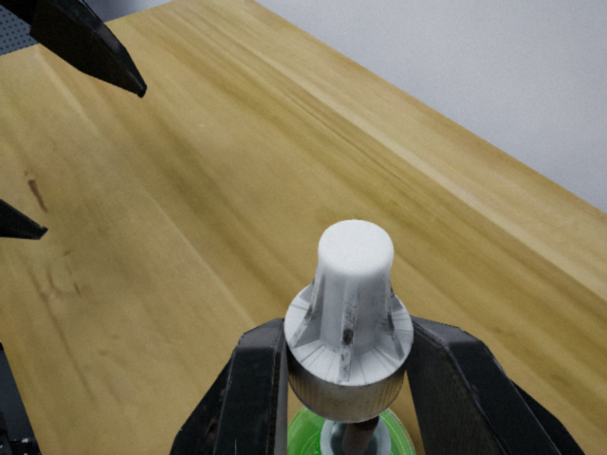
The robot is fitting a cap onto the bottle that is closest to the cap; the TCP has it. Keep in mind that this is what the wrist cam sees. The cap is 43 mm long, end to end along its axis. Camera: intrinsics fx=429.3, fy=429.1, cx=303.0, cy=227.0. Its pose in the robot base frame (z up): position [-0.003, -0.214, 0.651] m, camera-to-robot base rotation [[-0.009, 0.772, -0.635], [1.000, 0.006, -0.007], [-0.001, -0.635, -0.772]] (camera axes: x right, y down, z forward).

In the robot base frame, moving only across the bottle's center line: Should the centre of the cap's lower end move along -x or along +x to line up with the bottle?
+x
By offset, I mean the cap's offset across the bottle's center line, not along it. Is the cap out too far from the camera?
Yes
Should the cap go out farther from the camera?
No
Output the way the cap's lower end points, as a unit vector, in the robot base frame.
[0.11, 0.02, -0.99]
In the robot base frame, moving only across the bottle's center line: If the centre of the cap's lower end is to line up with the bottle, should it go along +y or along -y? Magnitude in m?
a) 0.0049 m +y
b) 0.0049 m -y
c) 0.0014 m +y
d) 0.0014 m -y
a
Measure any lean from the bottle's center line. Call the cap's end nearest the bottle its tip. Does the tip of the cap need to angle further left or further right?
Further left
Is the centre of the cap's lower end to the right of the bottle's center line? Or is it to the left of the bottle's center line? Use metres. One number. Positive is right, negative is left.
-0.0078
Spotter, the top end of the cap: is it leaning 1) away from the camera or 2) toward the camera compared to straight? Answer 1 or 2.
1
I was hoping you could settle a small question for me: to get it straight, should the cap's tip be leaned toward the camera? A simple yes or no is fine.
No
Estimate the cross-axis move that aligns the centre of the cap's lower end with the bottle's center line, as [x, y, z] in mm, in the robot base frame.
[9.9, 4.9, 0.0]
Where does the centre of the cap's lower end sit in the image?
(344, 363)
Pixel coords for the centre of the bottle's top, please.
(364, 414)
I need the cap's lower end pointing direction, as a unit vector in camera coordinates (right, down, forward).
[0.02, 0.72, 0.70]
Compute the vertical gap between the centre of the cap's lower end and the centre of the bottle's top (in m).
0.0068 m
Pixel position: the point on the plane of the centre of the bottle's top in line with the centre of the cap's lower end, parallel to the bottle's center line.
(342, 374)
